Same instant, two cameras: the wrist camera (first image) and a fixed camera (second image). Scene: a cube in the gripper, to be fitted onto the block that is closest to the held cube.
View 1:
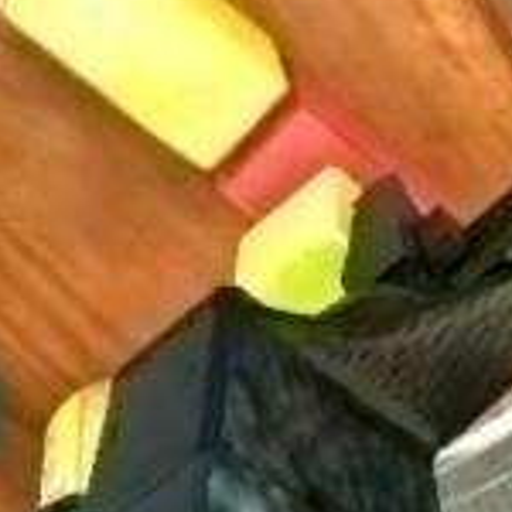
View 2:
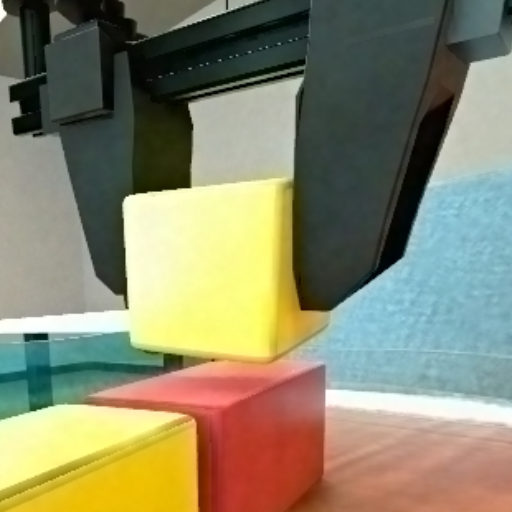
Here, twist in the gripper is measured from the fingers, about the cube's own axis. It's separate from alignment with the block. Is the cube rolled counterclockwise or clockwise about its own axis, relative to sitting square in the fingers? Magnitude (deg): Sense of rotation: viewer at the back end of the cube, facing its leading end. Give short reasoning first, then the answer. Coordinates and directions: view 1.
Across its leading end, its midline runs from (282,278) to (378,201)
Square in the fingers, that would run from (283,279) to (377,201)
So it's rolled about 1° clockwise
Answer: 1 deg clockwise

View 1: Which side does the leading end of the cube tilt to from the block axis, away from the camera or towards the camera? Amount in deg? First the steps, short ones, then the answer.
If it were straight, the cube would be seen about 35° from end-on
It's seen about 31° from end-on
Its back end leans 35 - 31 = 4° towards the camera, so its leading end points away from the camera
Answer: 4 deg away

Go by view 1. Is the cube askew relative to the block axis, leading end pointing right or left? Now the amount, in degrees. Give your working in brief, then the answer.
Leading end at (329,241)
20 mm back along its center line: (329,290)
If it were straight, that would be at (346,292)
The difference has a component of 15.3 px left
At about 4.84 px/mm, that's 15.3 / 4.84 = 3.2 mm
Its back end leans asin(3.2 / 20) = 9° that way, so its leading end points right
Answer: 9 deg right

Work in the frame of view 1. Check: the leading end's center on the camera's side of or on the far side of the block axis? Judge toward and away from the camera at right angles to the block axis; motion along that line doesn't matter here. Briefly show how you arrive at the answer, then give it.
View 1: leading end at (329,241), block at (354,219)
View 2: leading end at (229,339), block at (217,376)
Let g be the gap along the axis, d the offset away from view 1's camera, and s the offset to the right in view 1
s ≈ -7.2 mm
In view 1 it looks 2.7 mm out along the axis: 0.56 g + 0.83 d + 0.02 s = 2.7
In view 2 it looks 7.4 mm out along the axis: 0.99 g + 0.08 d + 0.11 s = 7.4
Solving: g = 8.5 mm, d = -2.3 mm
Answer: camera's side
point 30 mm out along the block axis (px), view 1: (384,292)
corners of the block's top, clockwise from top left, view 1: (301,100), (482,241), (400,319), (213,191)
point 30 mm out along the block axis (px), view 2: (214,234)
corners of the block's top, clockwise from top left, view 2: (77,396), (214,359), (329,360), (220,406)
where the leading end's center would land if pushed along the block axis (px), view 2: (229,381)
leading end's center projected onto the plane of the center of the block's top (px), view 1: (322,222)

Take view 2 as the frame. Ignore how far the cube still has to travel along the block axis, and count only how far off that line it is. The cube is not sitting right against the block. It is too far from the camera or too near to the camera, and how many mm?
Too near to the camera, by 7.1 mm.

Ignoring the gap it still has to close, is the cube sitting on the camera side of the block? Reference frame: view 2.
Yes

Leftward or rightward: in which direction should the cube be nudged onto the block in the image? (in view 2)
Leftward

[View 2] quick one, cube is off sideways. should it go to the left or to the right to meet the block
to the left
